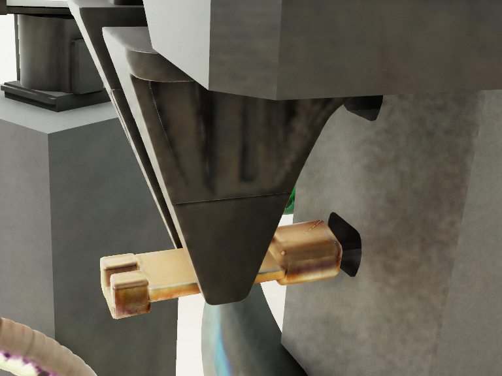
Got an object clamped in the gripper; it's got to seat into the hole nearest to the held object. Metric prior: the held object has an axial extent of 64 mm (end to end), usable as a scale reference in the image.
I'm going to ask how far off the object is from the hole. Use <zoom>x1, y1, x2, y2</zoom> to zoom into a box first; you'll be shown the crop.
<zoom>130, 66, 440, 376</zoom>
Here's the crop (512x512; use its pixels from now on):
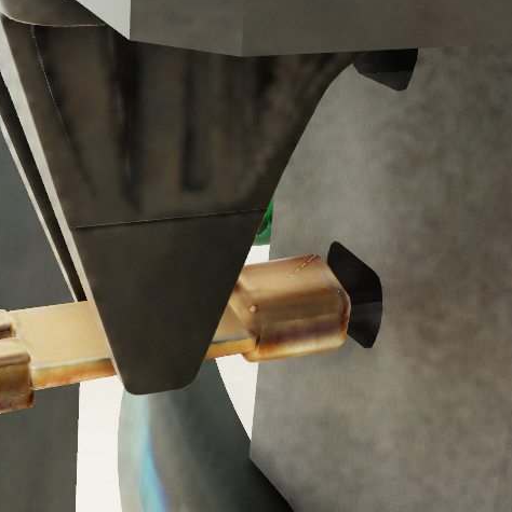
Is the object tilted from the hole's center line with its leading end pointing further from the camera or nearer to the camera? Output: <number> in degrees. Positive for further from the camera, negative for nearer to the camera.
-5
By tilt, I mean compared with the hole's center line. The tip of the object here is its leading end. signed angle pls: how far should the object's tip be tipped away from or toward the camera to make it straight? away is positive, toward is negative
+5°
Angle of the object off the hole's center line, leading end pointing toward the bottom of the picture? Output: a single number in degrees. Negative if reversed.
-1
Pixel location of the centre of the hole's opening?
(352, 295)
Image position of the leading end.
(335, 299)
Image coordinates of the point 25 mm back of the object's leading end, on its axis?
(197, 321)
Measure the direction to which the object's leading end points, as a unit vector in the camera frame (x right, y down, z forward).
[0.93, -0.11, 0.34]
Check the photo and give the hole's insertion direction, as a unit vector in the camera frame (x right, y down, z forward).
[0.91, -0.09, 0.41]
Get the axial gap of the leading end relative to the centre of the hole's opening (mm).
3.4 mm
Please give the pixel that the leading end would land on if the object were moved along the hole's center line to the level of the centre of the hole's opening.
(352, 296)
